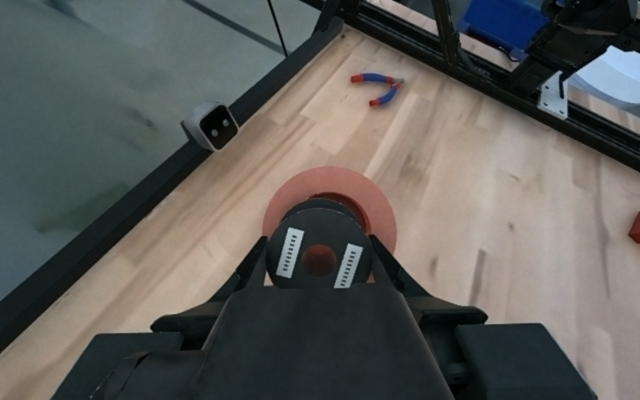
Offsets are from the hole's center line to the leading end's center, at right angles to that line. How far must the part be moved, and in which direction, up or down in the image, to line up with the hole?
4 mm up
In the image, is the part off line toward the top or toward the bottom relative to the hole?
Toward the bottom
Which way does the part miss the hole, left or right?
left
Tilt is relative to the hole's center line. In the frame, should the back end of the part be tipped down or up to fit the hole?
up
